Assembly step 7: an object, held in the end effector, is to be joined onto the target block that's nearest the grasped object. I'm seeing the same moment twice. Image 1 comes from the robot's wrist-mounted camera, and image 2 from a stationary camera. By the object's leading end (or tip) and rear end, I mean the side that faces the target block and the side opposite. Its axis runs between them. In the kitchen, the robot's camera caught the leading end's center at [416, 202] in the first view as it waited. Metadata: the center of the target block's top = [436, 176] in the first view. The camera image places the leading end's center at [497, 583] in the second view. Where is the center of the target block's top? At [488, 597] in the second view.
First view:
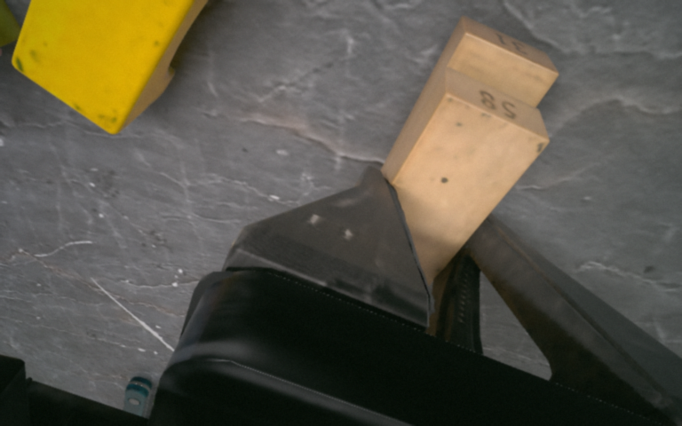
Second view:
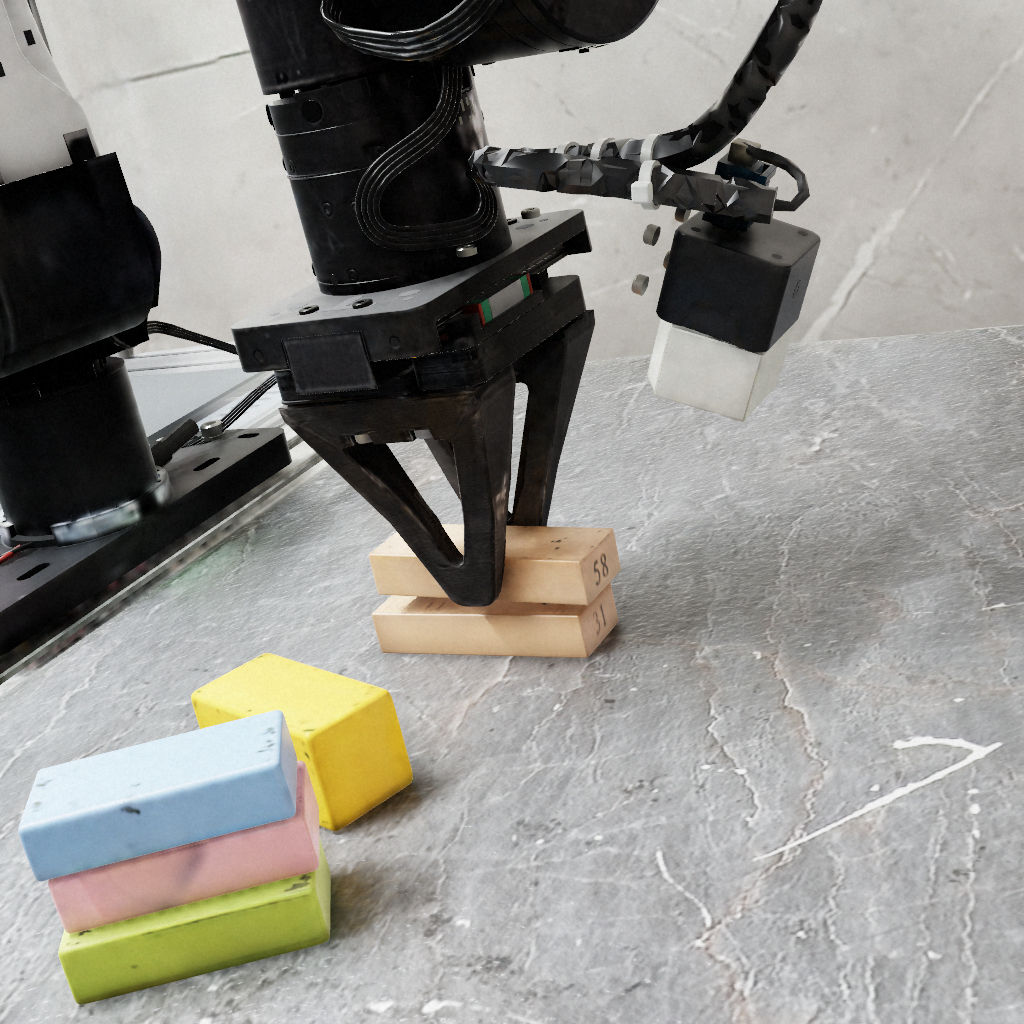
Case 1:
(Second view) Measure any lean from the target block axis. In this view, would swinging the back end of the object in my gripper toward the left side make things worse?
No

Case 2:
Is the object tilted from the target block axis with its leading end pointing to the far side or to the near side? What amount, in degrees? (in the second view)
1.0 deg to the far side

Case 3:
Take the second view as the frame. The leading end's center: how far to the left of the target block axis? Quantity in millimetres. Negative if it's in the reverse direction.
-3.9

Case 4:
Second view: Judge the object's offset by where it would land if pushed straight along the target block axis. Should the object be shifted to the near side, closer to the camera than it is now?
No

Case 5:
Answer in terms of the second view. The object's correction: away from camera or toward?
Away from the camera.

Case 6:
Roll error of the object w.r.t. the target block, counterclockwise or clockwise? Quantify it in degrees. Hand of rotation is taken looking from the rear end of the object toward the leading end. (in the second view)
1.2 deg clockwise
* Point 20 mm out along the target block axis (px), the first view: [437, 220]
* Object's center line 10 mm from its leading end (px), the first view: [414, 225]
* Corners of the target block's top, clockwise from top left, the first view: [465, 29], [563, 73], [416, 275], [346, 249]
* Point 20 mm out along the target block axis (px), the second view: [474, 539]
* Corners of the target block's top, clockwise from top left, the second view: [368, 614], [407, 579], [612, 579], [578, 616]
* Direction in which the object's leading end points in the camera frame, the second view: [0.19, 0.92, 0.36]
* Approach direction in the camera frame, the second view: [0.22, 0.92, 0.34]
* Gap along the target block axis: 6.3 mm
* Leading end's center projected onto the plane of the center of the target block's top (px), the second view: [502, 601]
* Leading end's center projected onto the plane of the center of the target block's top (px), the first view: [416, 189]

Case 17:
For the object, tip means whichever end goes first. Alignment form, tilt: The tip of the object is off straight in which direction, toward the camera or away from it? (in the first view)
The tip is off straight by 1.8° toward the camera.

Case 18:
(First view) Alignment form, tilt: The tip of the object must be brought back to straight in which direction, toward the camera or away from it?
The tip must be brought back 1.8° away from the camera.
